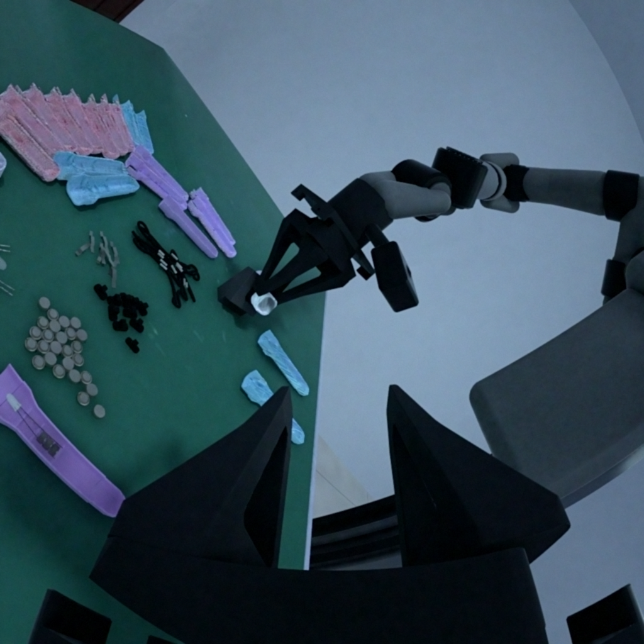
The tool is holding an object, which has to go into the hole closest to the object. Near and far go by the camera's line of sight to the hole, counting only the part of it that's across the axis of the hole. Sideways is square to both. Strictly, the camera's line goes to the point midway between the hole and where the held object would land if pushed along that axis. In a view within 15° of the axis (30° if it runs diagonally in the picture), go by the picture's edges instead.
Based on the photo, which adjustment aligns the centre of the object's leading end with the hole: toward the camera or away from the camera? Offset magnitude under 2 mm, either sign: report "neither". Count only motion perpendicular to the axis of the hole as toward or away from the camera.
Away
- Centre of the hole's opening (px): (255, 296)
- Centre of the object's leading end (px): (259, 296)
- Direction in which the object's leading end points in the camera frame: [-0.52, -0.58, 0.63]
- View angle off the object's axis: 41°
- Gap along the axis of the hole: 11 mm
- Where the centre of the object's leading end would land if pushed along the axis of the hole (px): (254, 292)
